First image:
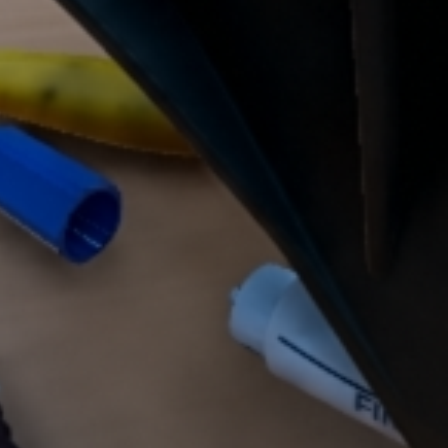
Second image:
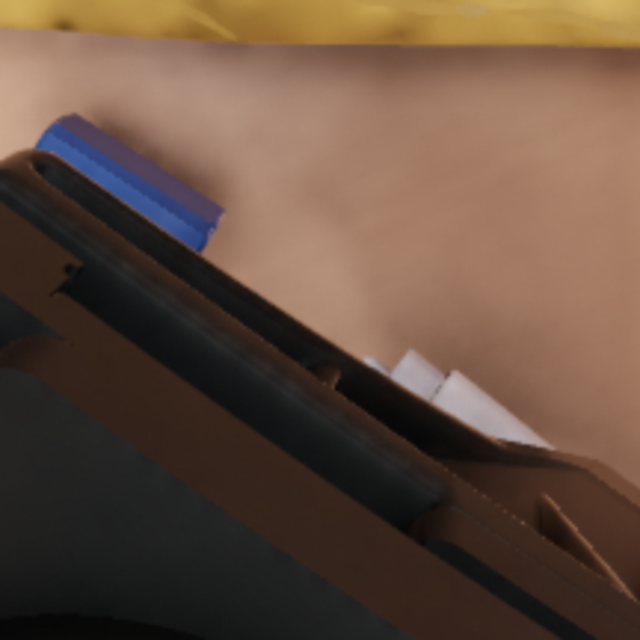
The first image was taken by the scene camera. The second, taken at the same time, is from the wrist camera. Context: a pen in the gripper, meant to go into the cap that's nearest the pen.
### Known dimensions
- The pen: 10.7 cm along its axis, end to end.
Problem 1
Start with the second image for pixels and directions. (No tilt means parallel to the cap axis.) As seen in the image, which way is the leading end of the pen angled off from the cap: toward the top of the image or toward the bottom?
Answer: top

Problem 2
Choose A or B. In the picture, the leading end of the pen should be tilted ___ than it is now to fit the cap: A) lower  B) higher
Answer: A

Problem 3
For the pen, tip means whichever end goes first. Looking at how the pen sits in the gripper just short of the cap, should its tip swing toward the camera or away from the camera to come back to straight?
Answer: Its tip should swing 8.4° toward the camera.

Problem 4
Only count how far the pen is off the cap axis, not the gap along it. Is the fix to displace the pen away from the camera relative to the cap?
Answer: Yes

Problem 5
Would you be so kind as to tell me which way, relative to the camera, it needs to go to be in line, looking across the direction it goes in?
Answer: Away from the camera
